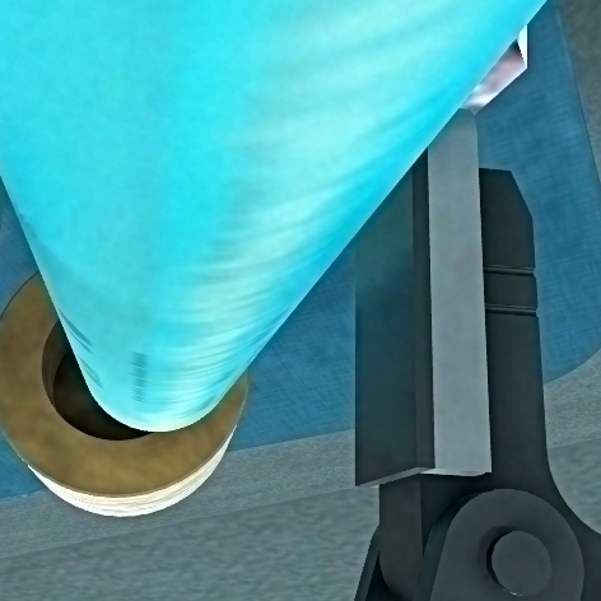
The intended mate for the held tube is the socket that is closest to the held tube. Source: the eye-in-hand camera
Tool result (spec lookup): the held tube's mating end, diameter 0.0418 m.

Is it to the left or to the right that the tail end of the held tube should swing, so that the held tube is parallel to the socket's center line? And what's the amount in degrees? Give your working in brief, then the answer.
Leading end at (158, 355)
50 mm back along its center line: (163, 318)
If it were straight, that would be at (158, 295)
The difference has a component of 3.5 px to the right
At about 4.51 px/mm, that's 3.5 / 4.51 = 0.8 mm
Its tail end leans asin(0.8 / 50) = 1° that way, so its leading end points to the left
Answer: left, 1°

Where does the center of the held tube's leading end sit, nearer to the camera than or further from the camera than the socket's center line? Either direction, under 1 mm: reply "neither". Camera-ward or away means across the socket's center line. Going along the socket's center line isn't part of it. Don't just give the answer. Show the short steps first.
Leading end at (158, 355), socket at (119, 363)
Gap along the axis ≈ 11.3 mm
Pushed straight in, it lands at (158, 366)
Its miss has a component of 6.7 px nearer to the camera
Scale that way ≈ 3.37 px/mm
Offset = 6.7 / 3.37 = 2.0 mm
Answer: nearer

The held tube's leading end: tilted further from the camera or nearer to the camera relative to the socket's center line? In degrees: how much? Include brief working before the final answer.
Leading end at (158, 355)
50 mm back along its center line: (163, 318)
If it were straight, that would be at (158, 295)
The difference has a component of 23.3 px nearer to the camera
At about 4.27 px/mm, that's 23.3 / 4.27 = 5.5 mm
Its tail end leans asin(5.5 / 50) = 6° that way, so its leading end points further from the camera
Answer: further, 6°
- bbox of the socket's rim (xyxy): [41, 290, 196, 440]
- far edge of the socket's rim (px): (114, 290)
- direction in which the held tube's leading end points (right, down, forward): [-0.08, 0.25, 0.97]
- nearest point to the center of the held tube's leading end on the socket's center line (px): (117, 352)
